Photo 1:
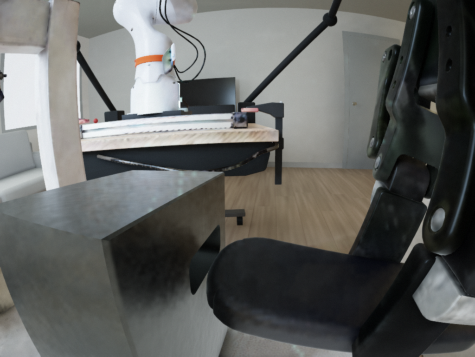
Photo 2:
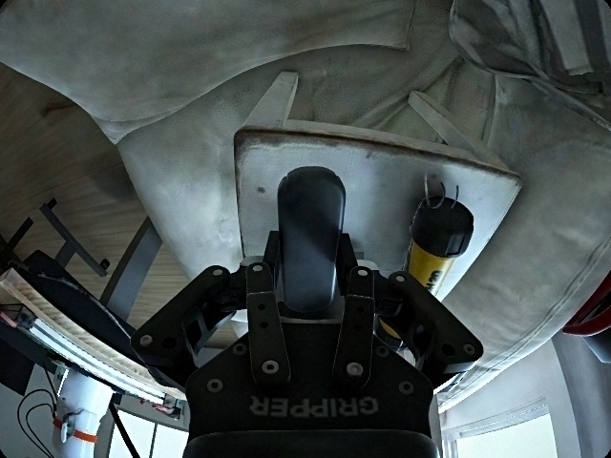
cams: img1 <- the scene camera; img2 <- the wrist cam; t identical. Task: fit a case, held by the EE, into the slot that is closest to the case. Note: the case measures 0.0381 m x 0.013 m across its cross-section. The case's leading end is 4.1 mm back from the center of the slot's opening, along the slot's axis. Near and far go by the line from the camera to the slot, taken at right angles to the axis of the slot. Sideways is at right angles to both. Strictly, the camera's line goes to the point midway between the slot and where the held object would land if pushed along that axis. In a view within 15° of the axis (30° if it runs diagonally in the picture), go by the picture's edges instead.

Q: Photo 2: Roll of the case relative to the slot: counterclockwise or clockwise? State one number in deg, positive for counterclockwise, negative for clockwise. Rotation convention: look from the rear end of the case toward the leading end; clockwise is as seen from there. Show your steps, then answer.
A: Across its leading end, its midline runs from (296, 308) to (319, 306)
Matched to the slot, that would run from (296, 306) to (319, 308)
So it's rolled about 14° counterclockwise
So: 14
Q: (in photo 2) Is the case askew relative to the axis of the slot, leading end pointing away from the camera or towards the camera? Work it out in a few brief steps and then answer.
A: Leading end at (308, 307)
50 mm back along its center line: (309, 259)
If it were straight, that would be at (302, 267)
The difference has a component of 7.5 px away from the camera
At about 1.19 px/mm, that's 7.5 / 1.19 = 6.3 mm
Its rear end leans asin(6.3 / 50) = 7° that way, so its leading end points towards the camera
So: Towards
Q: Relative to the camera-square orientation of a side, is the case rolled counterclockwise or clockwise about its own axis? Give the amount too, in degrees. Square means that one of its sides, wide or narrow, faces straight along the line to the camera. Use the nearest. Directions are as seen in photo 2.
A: Counterclockwise, 8°
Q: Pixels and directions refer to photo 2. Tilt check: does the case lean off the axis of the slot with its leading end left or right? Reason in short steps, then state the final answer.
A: Leading end at (308, 307)
50 mm back along its center line: (309, 259)
If it were straight, that would be at (302, 267)
The difference has a component of 9.0 px right
At about 1.55 px/mm, that's 9.0 / 1.55 = 5.8 mm
Its rear end leans asin(5.8 / 50) = 7° that way, so its leading end points left
So: Left
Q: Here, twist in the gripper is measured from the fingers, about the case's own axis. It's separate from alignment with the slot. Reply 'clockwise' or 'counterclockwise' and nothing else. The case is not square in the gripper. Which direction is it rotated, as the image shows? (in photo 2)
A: counterclockwise
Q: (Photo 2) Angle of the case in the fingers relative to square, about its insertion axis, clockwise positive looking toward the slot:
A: -7°
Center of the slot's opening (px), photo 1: (207, 255)
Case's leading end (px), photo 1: (212, 269)
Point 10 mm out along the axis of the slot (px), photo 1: (233, 257)
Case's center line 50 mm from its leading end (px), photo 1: (353, 300)
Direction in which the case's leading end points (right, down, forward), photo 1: [-0.96, -0.19, 0.22]
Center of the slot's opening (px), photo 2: (298, 310)
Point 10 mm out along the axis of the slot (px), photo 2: (296, 303)
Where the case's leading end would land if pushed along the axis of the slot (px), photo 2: (308, 309)
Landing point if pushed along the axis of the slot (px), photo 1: (201, 268)
